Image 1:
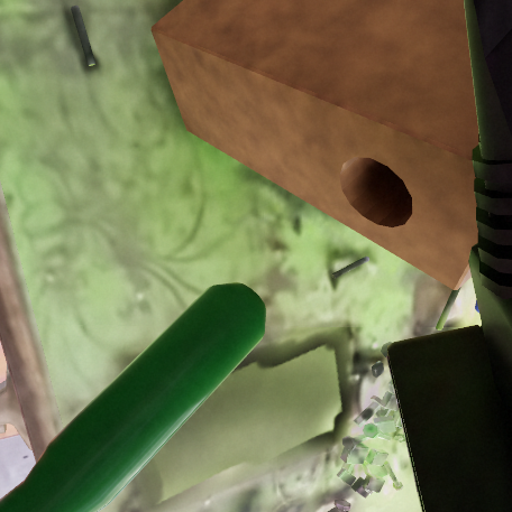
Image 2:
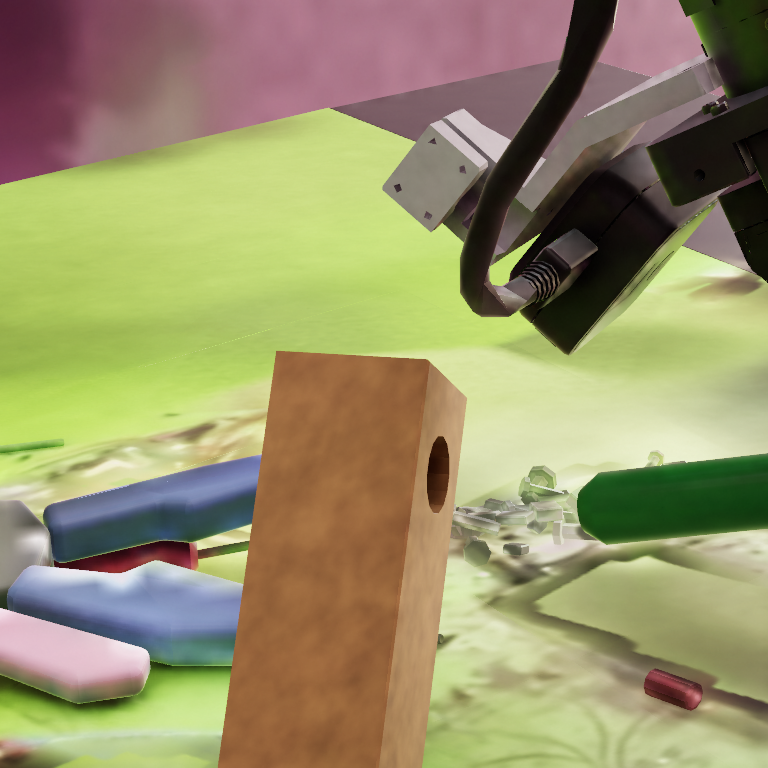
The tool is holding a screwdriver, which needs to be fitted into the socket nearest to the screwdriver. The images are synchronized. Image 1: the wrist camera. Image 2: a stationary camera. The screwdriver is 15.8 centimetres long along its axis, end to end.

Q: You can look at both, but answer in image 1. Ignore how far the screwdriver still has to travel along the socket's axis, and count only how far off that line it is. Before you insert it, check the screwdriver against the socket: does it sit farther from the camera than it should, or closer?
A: Farther
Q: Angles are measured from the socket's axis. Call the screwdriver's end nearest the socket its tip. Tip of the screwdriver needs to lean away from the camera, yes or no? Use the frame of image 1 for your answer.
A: No
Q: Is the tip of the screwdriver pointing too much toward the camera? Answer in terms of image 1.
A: No
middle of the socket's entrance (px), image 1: (373, 193)
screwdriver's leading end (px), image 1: (248, 298)
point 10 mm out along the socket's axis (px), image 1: (340, 224)
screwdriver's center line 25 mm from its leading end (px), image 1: (173, 374)
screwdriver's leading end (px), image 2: (584, 510)
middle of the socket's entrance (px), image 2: (438, 474)
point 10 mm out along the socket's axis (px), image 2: (480, 477)
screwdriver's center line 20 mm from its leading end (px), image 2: (666, 501)
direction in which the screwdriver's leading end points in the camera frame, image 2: [-0.89, 0.13, 0.43]
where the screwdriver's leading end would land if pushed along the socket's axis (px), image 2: (443, 500)
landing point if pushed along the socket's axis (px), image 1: (353, 204)
